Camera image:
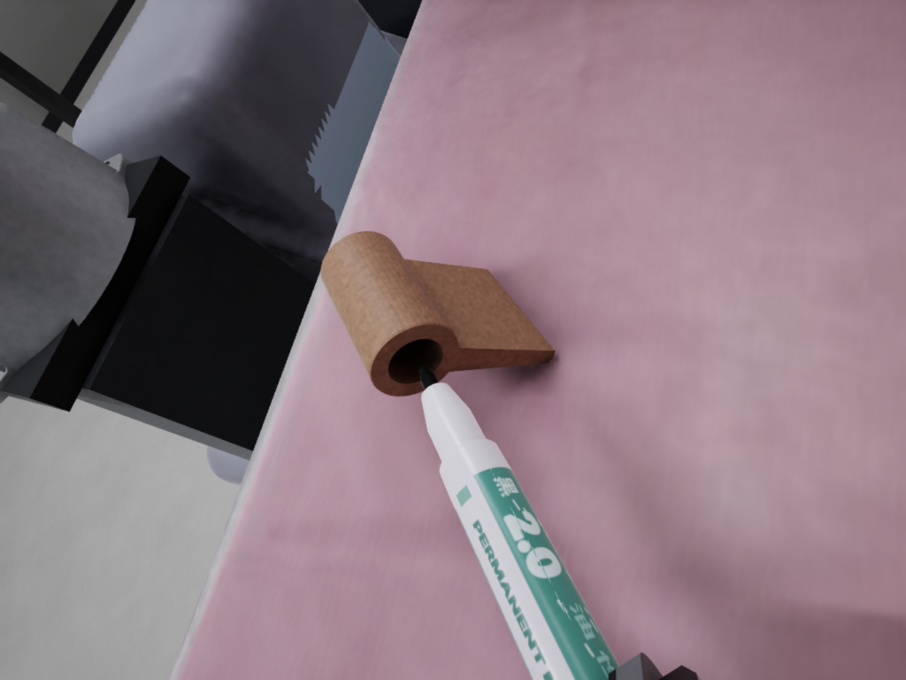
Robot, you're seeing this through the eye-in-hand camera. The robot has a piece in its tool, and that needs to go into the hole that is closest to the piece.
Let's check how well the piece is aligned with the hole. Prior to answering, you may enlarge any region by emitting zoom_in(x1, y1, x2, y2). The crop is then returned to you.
zoom_in(320, 300, 510, 490)
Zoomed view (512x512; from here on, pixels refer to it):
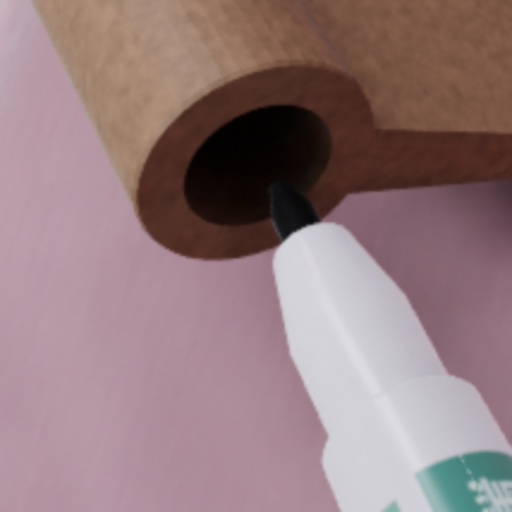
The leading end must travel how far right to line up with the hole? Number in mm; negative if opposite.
-0.7
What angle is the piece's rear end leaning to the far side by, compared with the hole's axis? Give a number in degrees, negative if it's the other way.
1
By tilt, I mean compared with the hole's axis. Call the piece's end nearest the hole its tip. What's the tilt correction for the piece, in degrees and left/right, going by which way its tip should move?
3° left
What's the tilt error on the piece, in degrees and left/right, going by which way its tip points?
3° right
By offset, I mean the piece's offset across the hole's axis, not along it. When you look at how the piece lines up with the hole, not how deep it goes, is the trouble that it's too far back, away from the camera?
Yes
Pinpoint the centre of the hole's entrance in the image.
(258, 166)
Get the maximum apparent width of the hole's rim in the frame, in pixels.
160 px
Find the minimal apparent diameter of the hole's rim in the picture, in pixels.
104 px
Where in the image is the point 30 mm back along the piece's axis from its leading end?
(396, 420)
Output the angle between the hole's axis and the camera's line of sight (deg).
49°
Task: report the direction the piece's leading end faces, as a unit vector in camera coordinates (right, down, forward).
[-0.38, -0.67, 0.64]
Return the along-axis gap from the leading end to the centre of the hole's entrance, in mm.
2.3 mm
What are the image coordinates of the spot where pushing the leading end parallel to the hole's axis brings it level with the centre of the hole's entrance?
(270, 171)
